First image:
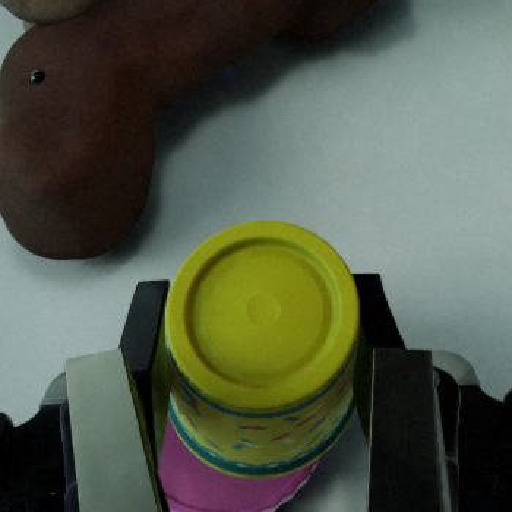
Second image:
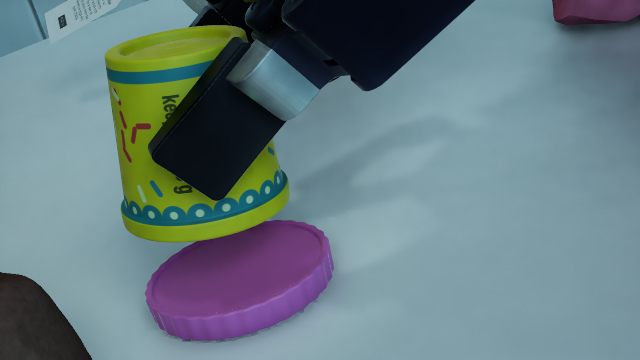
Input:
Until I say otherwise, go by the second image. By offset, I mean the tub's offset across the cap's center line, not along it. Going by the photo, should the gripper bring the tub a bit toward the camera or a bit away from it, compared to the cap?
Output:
A bit toward the camera, 8.6 mm.
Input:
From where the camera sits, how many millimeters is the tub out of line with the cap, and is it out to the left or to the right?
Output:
2.6 mm, to the left
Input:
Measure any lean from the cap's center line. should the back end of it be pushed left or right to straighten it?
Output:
left
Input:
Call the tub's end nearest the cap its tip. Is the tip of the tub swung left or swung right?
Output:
It's swung left.
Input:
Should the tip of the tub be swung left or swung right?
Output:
It should be swung right.
